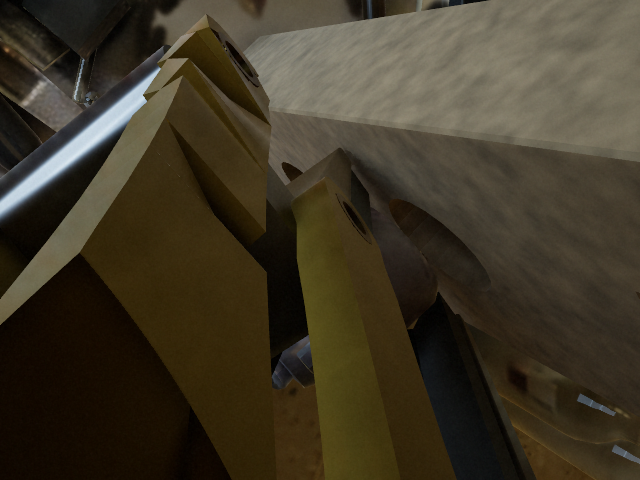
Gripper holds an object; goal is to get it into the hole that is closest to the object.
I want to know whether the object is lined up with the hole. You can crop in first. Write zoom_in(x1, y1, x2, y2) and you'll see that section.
zoom_in(310, 120, 550, 360)
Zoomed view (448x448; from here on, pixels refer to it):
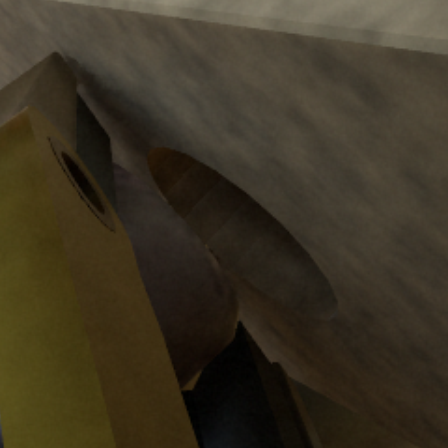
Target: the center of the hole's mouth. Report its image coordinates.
(238, 234)
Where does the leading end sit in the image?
(159, 240)
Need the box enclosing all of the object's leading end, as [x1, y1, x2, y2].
[81, 151, 244, 327]
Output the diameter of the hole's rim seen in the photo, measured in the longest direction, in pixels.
247
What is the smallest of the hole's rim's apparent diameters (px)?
66
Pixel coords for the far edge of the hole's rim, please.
(216, 255)
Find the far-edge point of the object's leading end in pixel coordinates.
(141, 262)
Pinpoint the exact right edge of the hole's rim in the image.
(332, 319)
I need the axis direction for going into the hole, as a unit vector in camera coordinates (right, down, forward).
[0.69, -0.71, 0.15]
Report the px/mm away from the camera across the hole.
2.2
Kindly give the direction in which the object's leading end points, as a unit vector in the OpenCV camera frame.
[0.74, -0.65, 0.19]
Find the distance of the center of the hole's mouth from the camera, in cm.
14.3 cm
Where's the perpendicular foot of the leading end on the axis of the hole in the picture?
(199, 277)
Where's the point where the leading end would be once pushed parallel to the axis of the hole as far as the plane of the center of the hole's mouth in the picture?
(199, 197)
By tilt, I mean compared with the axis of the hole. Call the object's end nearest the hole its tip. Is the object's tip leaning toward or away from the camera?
It's leaning away from the camera.
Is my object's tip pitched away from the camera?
Yes.
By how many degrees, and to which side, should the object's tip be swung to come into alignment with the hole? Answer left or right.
4 degrees, left
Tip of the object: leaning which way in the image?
Right
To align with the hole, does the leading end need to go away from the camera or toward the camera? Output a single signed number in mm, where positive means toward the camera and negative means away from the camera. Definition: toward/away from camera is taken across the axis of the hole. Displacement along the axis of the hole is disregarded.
-1
